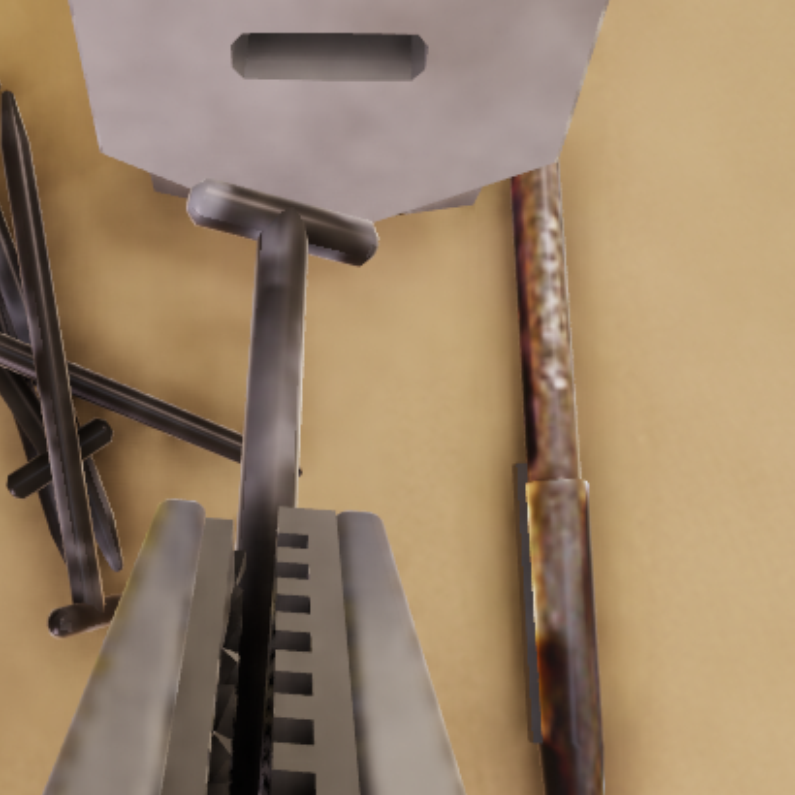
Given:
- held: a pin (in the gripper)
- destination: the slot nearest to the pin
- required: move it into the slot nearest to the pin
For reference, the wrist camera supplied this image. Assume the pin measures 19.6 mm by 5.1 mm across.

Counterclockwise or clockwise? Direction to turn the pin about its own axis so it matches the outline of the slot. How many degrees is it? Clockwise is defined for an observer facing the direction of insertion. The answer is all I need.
Counterclockwise, 21 degrees
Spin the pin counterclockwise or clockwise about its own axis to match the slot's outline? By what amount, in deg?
Counterclockwise, 21 degrees
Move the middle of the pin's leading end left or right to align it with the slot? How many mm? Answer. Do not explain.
Right, 4 mm
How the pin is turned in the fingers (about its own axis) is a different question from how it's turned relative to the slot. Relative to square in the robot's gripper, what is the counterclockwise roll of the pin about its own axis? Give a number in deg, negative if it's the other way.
-18
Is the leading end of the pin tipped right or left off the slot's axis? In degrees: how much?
Left, 1 degree
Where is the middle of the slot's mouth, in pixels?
(328, 57)
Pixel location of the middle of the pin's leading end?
(284, 204)
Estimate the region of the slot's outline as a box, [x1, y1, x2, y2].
[230, 32, 427, 80]
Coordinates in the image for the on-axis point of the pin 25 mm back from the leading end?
(272, 421)
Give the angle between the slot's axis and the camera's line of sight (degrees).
43 degrees
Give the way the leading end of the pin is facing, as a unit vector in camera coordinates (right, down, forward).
[0.09, -0.88, 0.46]
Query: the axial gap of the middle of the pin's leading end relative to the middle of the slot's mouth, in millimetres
21 mm
